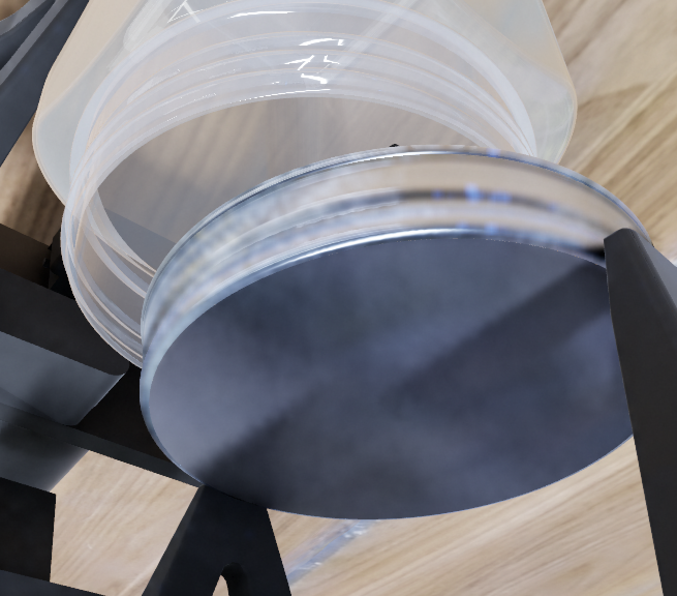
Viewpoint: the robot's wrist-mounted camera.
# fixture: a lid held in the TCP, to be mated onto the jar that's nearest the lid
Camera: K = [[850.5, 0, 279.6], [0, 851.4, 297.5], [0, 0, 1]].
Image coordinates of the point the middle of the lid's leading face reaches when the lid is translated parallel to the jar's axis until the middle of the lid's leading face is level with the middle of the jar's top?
(393, 318)

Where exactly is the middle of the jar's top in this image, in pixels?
(305, 284)

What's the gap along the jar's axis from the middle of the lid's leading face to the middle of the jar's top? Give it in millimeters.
3.6 mm

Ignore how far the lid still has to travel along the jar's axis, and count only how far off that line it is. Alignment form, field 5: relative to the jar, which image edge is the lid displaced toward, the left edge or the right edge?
Right edge

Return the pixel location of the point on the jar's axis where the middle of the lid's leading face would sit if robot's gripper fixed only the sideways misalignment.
(305, 301)

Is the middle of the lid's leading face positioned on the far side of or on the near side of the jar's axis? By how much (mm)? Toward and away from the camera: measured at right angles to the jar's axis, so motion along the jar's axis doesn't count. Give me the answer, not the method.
10.8 mm to the far side

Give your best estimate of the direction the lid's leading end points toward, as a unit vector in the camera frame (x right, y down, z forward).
[-0.03, -0.78, 0.63]

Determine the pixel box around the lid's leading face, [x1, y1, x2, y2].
[141, 141, 656, 455]

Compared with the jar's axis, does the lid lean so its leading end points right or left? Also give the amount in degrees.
1° left

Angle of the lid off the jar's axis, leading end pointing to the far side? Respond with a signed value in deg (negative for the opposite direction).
-1

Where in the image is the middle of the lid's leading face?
(394, 334)

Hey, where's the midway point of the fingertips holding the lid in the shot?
(398, 392)

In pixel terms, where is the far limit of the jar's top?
(322, 410)

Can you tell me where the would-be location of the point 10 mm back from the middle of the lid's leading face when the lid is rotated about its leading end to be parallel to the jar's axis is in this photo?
(400, 383)

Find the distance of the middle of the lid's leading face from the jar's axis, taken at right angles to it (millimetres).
18.0
